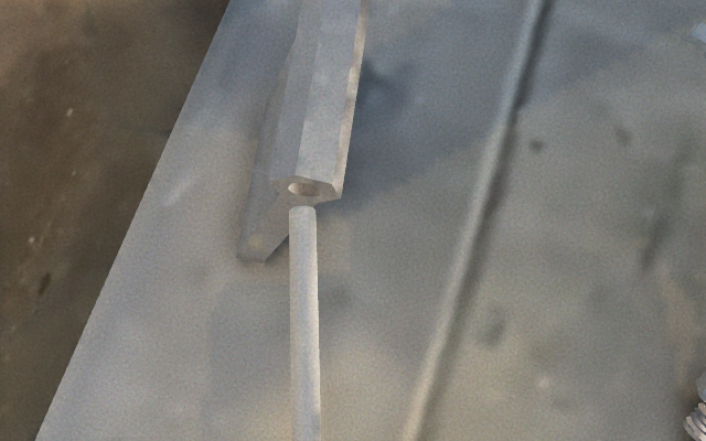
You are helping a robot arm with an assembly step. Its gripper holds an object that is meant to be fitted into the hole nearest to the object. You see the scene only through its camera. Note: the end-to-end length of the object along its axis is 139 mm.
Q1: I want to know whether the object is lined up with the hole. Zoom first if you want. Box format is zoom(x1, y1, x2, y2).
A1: zoom(160, 81, 520, 441)
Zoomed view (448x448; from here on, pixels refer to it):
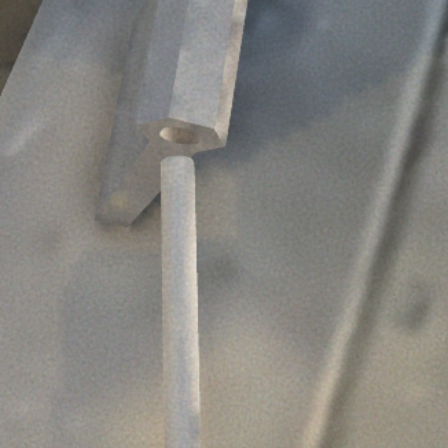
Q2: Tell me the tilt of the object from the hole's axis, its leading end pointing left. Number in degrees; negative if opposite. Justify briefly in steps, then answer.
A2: Leading end at [177, 160]
30 mm back along its center line: [182, 391]
If it were straight, that would be at [138, 389]
The difference has a component of 43.3 px right
At about 8.26 px/mm, that's 43.3 / 8.26 = 5.2 mm
Its back end leans asin(5.2 / 30) = 10° that way, so its leading end points left
=> 10
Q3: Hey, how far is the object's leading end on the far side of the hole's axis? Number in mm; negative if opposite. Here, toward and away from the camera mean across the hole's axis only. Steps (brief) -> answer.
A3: Leading end at [177, 160], hole at [181, 136]
Gap along the axis ≈ 7.7 mm
Pushed straight in, it lands at [186, 106]
Its miss has a component of 29.4 px closer to the camera
Scale that way ≈ 2.64 px/mm
Offset = 29.4 / 2.64 = 11.1 mm
=> -11.1
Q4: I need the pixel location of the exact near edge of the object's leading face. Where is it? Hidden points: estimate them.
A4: [178, 154]
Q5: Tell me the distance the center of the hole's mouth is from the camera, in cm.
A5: 13.9 cm
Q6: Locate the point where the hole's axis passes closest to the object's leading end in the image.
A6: [172, 185]
